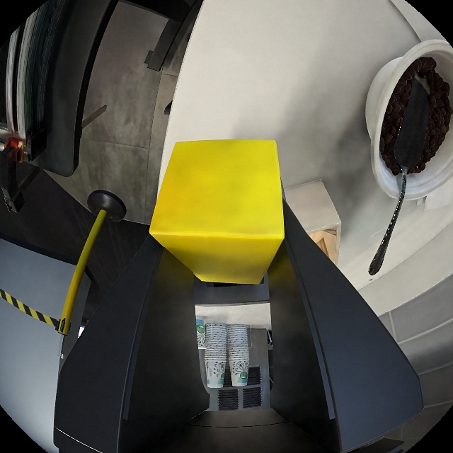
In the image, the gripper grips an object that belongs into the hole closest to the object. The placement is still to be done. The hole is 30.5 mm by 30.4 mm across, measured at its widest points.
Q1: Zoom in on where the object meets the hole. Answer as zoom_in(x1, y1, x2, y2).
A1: zoom_in(190, 160, 360, 330)
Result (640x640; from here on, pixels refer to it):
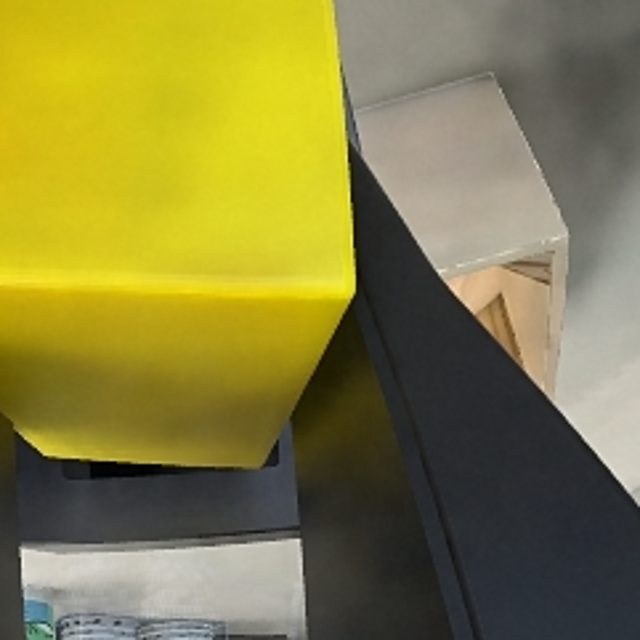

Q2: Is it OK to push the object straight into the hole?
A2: Not yet. Twist the object 7° counterclockwise, as seen from its back end. Then guide it straight in.

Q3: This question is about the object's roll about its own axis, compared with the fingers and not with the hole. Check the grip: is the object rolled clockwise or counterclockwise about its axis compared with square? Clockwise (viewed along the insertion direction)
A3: Clockwise
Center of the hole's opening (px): [164, 370]
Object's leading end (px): [158, 358]
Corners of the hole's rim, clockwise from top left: [59, 280], [258, 264], [280, 466], [62, 480]
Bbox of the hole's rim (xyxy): [59, 264, 280, 480]
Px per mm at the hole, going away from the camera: 6.7
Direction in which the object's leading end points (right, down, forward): [0.09, 0.43, 0.90]
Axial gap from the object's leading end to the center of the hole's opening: 7.1 mm
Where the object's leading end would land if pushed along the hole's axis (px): [161, 372]
